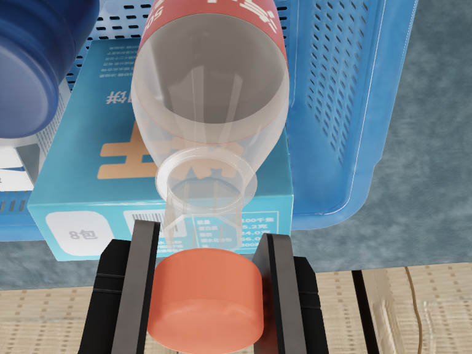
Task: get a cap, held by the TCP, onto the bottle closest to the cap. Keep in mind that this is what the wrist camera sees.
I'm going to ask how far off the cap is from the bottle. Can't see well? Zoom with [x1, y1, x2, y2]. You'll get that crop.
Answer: [100, 134, 320, 354]
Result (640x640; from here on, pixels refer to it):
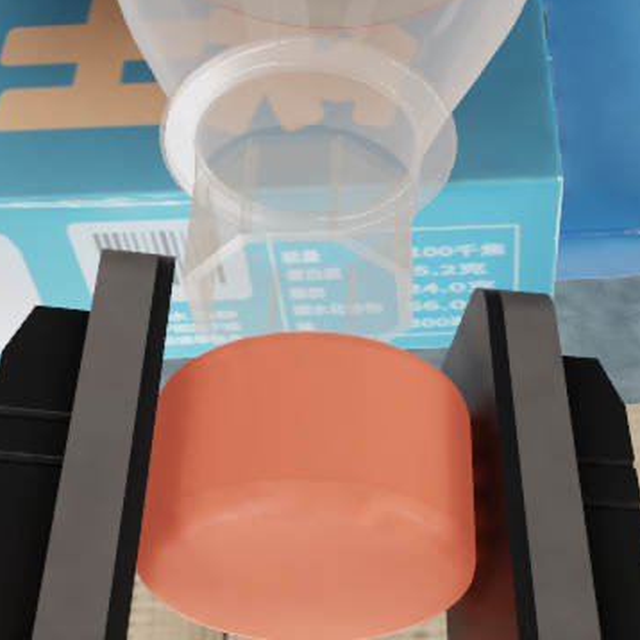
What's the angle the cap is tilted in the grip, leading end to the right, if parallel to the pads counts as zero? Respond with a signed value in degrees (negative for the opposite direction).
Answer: 1
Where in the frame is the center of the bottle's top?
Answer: (299, 304)
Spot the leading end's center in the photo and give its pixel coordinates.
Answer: (313, 411)
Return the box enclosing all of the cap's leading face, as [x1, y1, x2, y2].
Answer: [157, 322, 468, 486]
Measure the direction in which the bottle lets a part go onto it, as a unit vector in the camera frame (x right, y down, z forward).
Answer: [0.00, -0.72, 0.69]
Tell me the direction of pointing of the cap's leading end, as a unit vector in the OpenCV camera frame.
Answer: [0.00, -0.73, 0.68]
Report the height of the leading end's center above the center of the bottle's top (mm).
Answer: 12.4 mm
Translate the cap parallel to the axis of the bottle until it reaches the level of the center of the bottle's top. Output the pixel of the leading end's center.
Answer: (318, 304)
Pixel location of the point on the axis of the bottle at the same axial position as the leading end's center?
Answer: (293, 411)
